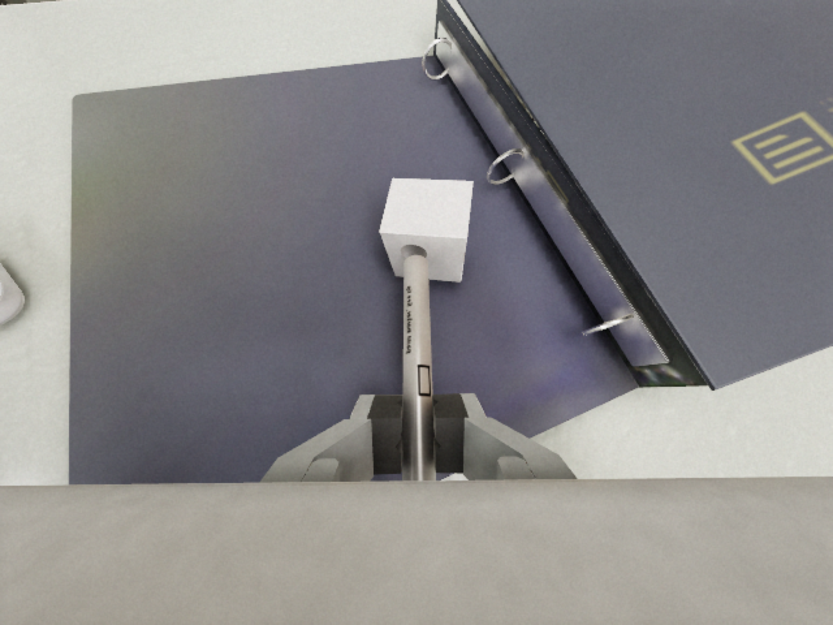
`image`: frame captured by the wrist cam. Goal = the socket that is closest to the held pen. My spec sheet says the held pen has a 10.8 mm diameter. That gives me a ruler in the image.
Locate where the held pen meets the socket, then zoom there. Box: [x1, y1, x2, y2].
[360, 200, 500, 340]
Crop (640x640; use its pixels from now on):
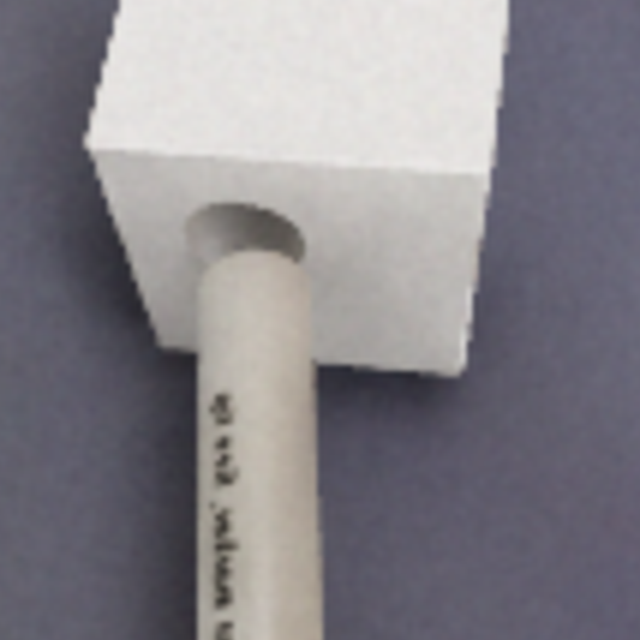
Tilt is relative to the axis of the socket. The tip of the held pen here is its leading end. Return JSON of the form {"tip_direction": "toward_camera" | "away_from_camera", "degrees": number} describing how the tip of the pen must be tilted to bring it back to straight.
{"tip_direction": "toward_camera", "degrees": 7.1}
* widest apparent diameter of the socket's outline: 125 px
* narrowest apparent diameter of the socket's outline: 68 px
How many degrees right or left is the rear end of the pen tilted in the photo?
8.8° right.
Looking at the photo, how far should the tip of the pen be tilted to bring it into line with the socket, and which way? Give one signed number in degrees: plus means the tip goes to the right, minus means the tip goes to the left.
8.8°
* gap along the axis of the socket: 6 mm
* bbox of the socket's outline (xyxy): [182, 202, 306, 274]
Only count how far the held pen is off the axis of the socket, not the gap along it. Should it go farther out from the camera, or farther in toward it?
Farther out from the camera, 2 mm.
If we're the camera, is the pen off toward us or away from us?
toward us
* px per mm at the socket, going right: 9.8
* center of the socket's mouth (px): (244, 240)
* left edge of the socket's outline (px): (182, 228)
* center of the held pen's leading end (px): (255, 279)
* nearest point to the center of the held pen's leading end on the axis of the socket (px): (235, 286)
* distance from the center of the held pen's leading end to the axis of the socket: 3 mm
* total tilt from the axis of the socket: 11.3°
